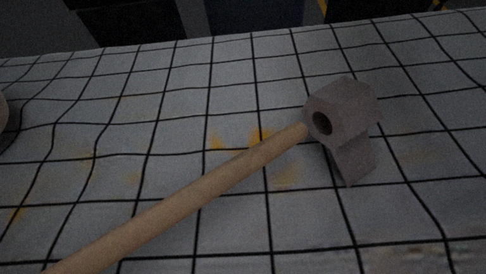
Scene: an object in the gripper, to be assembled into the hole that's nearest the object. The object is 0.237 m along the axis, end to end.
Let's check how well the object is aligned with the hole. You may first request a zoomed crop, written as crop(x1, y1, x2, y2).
crop(240, 70, 350, 180)
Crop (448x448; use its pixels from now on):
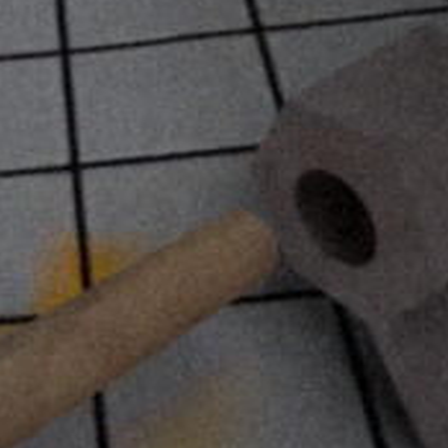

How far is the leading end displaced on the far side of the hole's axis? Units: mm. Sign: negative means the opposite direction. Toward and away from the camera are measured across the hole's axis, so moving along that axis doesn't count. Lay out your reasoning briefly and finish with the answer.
Leading end at [256, 238], hole at [333, 218]
Gap along the axis ≈ 14.5 mm
Pushed straight in, it lands at [331, 195]
Its miss has a component of 10.8 px closer to the camera
Scale that way ≈ 3.68 px/mm
Offset = 10.8 / 3.68 = 2.9 mm
=> -2.9

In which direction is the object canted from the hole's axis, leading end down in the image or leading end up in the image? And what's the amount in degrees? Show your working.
Leading end at [256, 238]
30 mm back along its center line: [93, 338]
If it were straight, that would be at [90, 334]
The difference has a component of 4.5 px down in the image
At about 7.06 px/mm, that's 4.5 / 7.06 = 0.6 mm
Its rear end leans asin(0.6 / 30) = 1° that way, so its leading end points up in the image
=> up, 1°
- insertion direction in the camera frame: [0.86, -0.47, 0.22]
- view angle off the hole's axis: 58°
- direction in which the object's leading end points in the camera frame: [0.84, -0.48, 0.23]
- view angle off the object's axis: 62°
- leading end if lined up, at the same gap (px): [260, 261]
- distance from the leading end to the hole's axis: 4.5 mm
